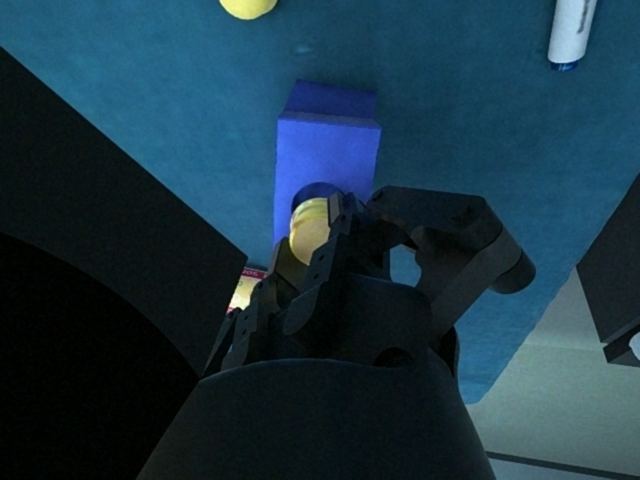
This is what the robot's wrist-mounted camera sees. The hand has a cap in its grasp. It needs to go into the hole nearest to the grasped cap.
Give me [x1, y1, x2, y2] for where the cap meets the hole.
[250, 140, 380, 270]
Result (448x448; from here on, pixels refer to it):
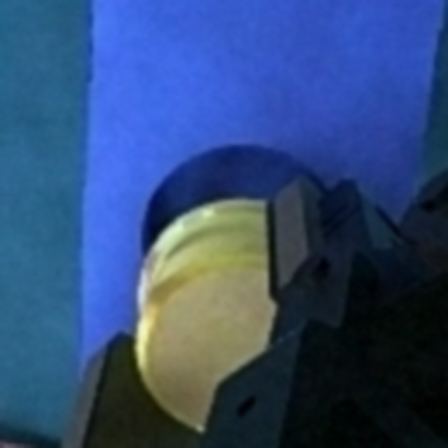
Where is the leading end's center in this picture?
(240, 292)
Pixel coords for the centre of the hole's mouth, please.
(240, 240)
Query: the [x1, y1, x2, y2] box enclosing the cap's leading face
[140, 198, 340, 380]
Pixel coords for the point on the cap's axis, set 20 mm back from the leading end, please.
(238, 347)
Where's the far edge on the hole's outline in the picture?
(240, 330)
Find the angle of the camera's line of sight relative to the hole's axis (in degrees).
21.6°
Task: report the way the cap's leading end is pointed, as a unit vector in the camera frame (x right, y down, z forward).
[0.01, -0.45, 0.89]
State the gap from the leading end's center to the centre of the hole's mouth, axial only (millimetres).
13.8 mm
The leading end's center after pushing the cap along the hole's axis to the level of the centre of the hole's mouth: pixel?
(240, 260)
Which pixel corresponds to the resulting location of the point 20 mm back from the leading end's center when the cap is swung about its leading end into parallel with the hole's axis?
(240, 347)
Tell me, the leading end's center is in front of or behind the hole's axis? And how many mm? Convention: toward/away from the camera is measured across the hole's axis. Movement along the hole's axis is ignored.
Behind, 3.7 mm
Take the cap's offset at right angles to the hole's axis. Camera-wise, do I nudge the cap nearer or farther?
nearer
